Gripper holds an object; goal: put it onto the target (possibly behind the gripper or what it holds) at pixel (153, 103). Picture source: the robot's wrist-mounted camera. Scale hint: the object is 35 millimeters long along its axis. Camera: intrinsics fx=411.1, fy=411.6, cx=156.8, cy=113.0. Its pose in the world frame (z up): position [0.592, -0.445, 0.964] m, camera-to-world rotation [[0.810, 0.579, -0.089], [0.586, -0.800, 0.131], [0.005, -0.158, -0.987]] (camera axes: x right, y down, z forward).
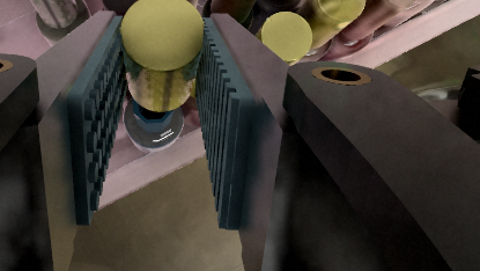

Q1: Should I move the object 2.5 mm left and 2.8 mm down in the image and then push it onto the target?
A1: Not yet. Swing the object's top 6 degrees down in the image, pivoting on its leading end. Then make that move, and guide it straight on.

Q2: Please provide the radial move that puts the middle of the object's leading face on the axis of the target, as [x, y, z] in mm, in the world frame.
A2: [-0.4, -3.7, 0.0]

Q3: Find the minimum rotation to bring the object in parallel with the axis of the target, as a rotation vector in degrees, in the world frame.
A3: [5, 3, 0]

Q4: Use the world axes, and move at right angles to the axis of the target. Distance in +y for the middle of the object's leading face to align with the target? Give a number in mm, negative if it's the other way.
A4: -3.7
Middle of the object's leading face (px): (160, 80)
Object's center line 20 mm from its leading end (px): (161, 55)
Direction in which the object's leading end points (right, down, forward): [-0.01, 0.26, 0.96]
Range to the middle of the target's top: 15.5 cm
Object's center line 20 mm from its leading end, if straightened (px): (161, 63)
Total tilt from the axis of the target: 6 degrees
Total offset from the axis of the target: 3.8 mm
